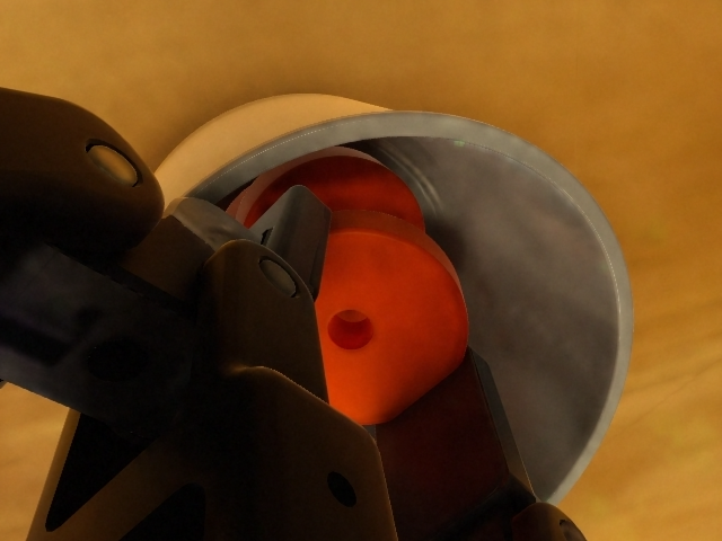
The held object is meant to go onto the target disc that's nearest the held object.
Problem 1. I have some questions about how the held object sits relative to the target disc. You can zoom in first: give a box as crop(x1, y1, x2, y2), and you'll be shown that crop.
crop(180, 90, 550, 460)
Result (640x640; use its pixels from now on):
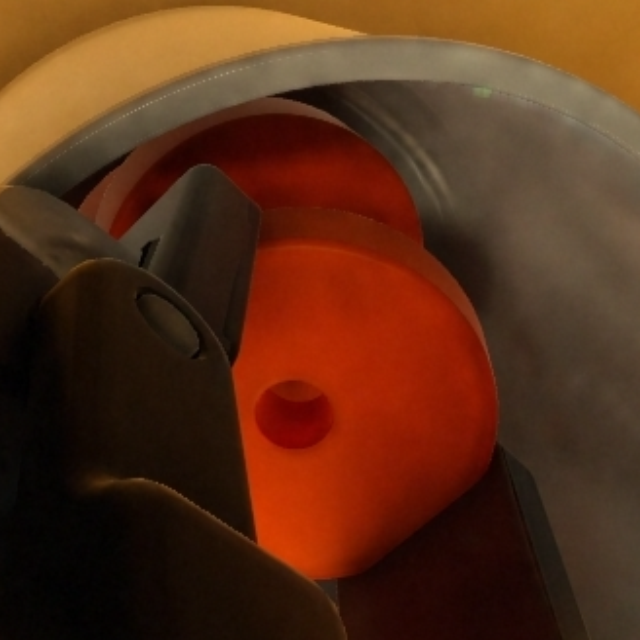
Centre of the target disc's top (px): (269, 279)
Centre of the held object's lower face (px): (306, 375)
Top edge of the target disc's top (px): (267, 113)
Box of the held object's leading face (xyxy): [127, 203, 487, 527]
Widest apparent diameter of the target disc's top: 336 px
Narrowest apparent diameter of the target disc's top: 300 px
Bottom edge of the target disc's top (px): (271, 427)
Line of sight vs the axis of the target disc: 25.9 degrees
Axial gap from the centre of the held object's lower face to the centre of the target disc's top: 13 mm
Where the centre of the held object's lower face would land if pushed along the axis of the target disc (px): (273, 325)

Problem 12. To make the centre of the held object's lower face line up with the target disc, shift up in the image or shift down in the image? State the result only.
Up

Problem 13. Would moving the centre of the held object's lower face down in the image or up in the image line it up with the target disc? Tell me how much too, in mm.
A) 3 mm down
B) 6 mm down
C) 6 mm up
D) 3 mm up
C

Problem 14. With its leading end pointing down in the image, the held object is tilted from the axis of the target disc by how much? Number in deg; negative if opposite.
-0.6
